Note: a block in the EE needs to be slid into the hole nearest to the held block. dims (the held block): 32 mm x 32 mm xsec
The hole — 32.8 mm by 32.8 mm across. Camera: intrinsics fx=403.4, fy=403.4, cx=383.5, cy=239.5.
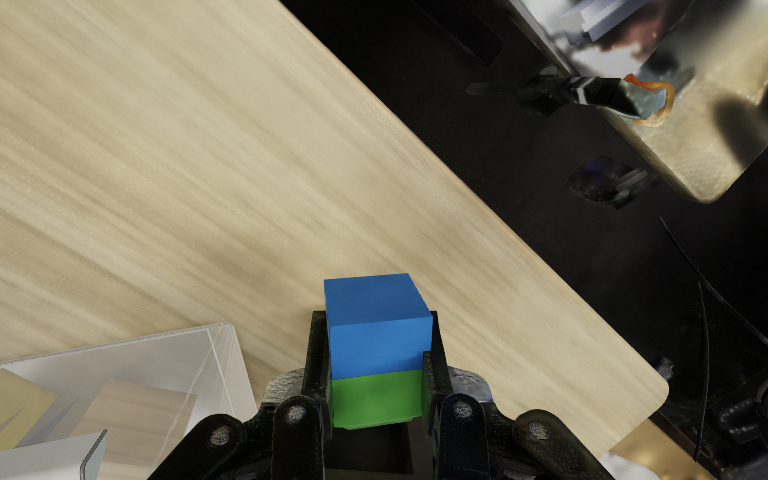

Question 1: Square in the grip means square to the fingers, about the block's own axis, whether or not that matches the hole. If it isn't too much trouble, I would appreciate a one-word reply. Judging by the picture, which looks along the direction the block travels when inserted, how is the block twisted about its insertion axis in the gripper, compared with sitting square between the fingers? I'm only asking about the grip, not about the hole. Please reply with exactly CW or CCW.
CCW
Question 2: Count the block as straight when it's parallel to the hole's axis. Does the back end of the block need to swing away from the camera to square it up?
Yes
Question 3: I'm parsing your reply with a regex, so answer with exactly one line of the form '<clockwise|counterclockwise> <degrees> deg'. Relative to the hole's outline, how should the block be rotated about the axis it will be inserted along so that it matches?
clockwise 8 deg
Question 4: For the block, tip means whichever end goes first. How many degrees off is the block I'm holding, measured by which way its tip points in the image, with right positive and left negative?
8°
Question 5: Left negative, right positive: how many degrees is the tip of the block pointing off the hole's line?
8°
